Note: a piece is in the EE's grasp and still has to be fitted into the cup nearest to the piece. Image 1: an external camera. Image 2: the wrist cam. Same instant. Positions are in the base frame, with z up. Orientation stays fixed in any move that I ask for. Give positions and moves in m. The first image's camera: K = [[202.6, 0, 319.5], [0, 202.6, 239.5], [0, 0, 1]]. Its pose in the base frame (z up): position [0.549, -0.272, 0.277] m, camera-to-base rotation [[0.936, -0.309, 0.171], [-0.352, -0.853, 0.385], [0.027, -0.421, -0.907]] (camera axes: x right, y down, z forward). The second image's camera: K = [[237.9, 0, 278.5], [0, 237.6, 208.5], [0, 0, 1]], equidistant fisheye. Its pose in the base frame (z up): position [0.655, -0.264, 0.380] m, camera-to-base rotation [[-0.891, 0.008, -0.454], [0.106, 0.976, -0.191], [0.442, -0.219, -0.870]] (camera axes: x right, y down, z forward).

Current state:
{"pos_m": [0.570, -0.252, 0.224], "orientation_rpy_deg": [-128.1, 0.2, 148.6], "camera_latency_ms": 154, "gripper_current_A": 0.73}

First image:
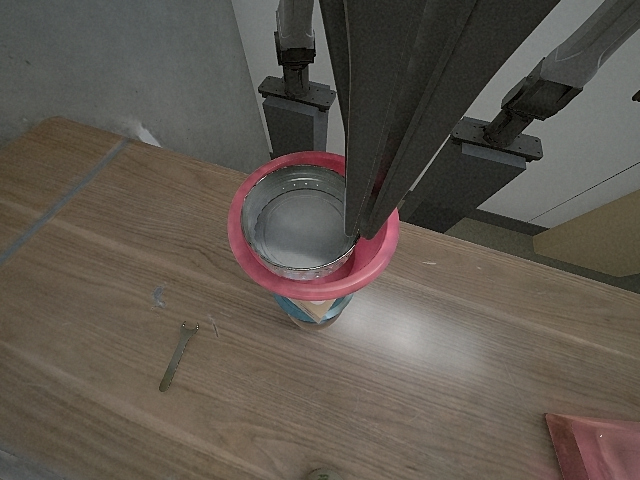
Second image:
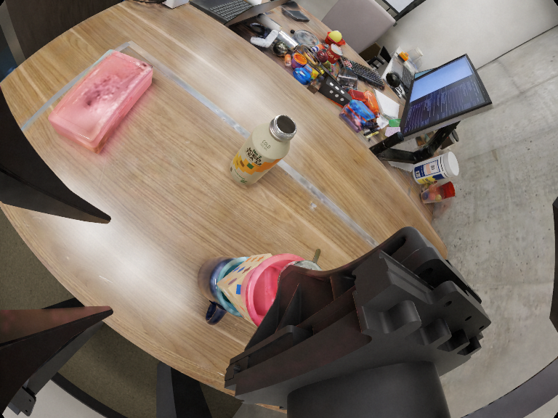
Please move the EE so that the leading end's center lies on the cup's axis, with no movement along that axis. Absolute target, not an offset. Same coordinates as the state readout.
[0.577, -0.242, 0.224]
